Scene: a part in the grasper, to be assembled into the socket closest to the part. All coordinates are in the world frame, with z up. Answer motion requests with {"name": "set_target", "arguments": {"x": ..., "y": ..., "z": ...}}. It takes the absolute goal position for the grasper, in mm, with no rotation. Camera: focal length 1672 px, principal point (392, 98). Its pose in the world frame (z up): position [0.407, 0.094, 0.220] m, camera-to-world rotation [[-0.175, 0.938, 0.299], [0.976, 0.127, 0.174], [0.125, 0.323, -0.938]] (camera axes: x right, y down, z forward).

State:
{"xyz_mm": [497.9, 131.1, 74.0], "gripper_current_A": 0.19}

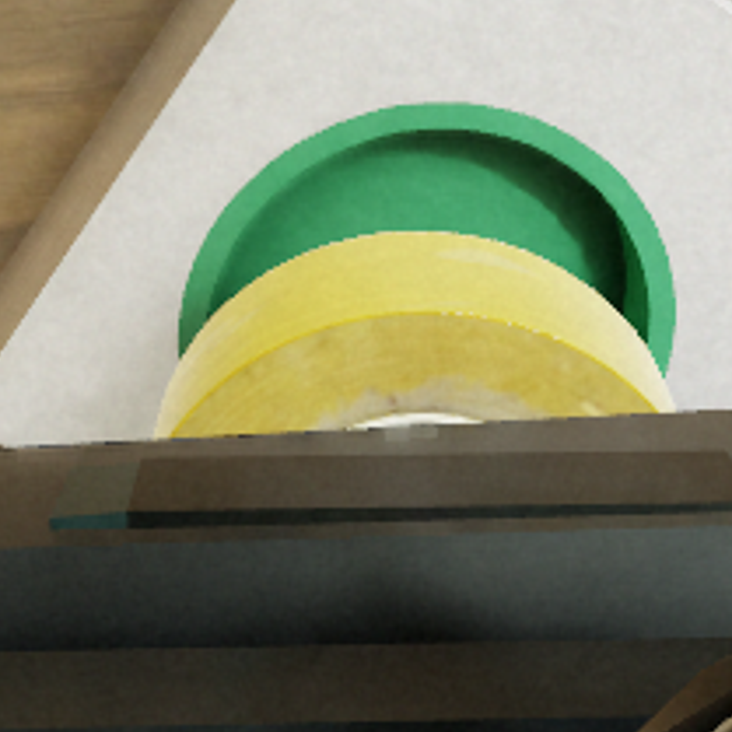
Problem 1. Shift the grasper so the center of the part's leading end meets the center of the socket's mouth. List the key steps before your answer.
Now at [497.9, 131.1, 74.0]
Move by [1.2, 7.0, -34.5]
x: 497.9 + 1.2 = 499.1
y: 131.1 + 7.0 = 138.1
z: 74.0 - 34.5 = 39.5
Answer: {"name": "set_target", "arguments": {"x": 499.1, "y": 138.1, "z": 39.5}}
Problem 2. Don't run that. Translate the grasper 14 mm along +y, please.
{"name": "set_target", "arguments": {"x": 497.9, "y": 145.1, "z": 74.0}}
